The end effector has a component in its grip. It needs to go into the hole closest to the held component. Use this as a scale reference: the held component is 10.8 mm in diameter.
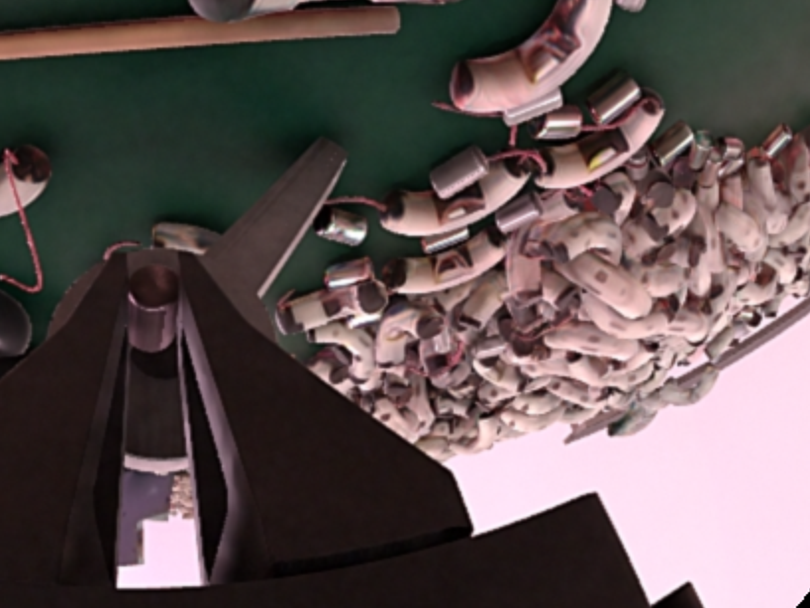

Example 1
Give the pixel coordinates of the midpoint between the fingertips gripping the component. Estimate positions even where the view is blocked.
(152,274)

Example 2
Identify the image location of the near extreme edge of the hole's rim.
(158,379)

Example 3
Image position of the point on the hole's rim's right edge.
(198,352)

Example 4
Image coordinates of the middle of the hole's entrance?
(163,346)

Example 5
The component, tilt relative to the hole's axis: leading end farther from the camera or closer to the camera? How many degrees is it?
9 degrees closer

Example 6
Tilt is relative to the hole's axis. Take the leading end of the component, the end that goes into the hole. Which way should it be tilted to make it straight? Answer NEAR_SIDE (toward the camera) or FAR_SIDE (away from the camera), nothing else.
FAR_SIDE

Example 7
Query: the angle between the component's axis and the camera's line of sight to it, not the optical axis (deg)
30

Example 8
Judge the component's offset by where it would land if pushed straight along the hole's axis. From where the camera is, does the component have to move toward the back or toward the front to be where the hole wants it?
front

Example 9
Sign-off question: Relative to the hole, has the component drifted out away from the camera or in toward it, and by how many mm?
Out away from the camera, 2 mm

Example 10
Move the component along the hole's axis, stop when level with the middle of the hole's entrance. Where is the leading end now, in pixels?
(149,336)

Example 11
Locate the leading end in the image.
(150,331)
